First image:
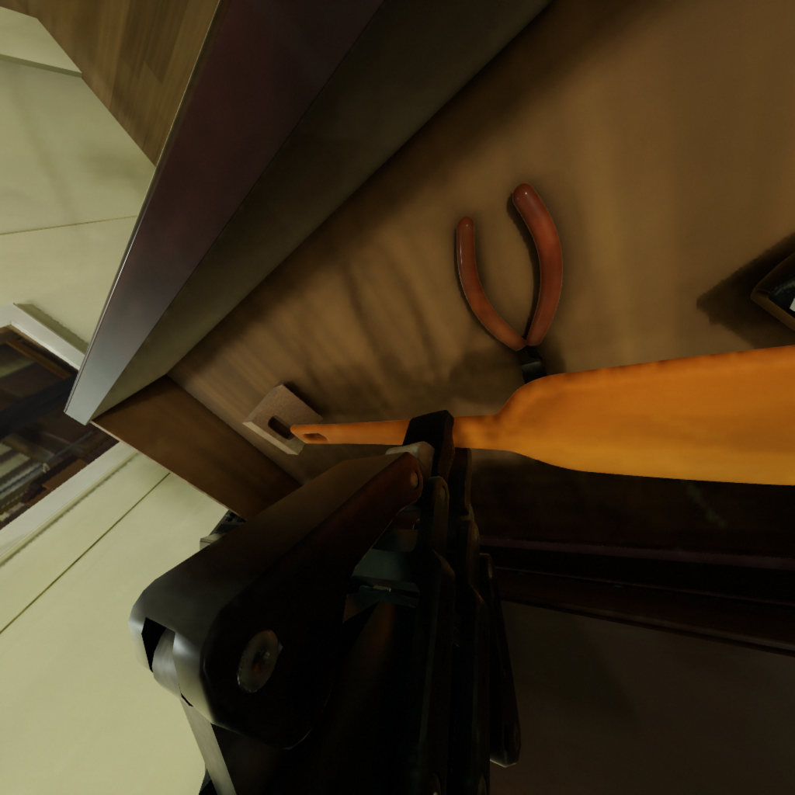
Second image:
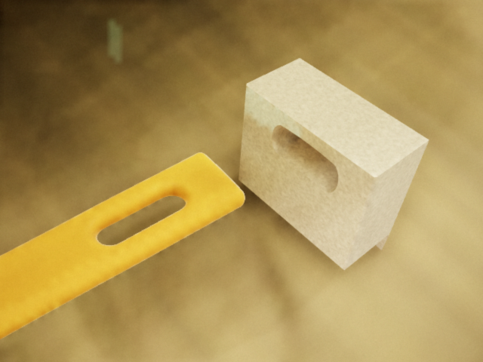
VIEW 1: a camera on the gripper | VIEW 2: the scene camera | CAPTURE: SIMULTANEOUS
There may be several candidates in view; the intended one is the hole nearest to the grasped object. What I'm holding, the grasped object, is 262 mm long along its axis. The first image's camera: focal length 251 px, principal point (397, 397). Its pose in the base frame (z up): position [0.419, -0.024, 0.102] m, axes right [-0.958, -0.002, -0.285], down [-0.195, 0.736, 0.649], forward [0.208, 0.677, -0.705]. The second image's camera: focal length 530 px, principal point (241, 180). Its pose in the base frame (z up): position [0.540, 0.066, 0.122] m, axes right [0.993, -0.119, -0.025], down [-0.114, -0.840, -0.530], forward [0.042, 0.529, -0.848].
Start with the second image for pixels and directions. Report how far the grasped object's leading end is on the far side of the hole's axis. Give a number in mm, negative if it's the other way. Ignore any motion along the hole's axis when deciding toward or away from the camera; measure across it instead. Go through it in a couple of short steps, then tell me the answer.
The second image: leading end at (224, 175), hole at (303, 157)
The first image: leading end at (299, 434), hole at (282, 428)
Let g be the gap along the axis, d the offset away from the second image's camera, and s the offset downward in the second image
s ≈ -7.7 mm
In the second image it looks 22.2 mm out along the axis: 0.8 g + 0.59 d + 0.02 s = 22.2
In the first image it looks 13.5 mm out along the axis: 0.37 g + 0.89 d - 0.25 s = 13.5
Solving: g = 26.5 mm, d = 2.0 mm
Final answer: 2.0

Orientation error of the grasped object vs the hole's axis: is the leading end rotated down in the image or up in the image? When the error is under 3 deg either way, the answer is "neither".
neither

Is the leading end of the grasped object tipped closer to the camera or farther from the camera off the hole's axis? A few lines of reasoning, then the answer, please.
Leading end at (224, 175)
50 mm back along its center line: (64, 259)
If it were straight, that would be at (69, 264)
The difference has a component of 1.9 px farther from the camera
At about 0.73 px/mm, that's 1.9 / 0.73 = 2.6 mm
Its rear end leans asin(2.6 / 50) = 3° that way, so its leading end points closer to the camera
Final answer: Closer

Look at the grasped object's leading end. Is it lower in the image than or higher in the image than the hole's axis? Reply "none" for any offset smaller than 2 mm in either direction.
Higher
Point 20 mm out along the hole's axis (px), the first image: (291, 427)
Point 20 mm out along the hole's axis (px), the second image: (256, 186)
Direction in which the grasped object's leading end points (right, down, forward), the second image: [0.79, -0.42, 0.45]
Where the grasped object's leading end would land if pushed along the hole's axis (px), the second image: (288, 138)
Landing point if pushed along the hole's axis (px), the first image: (286, 435)
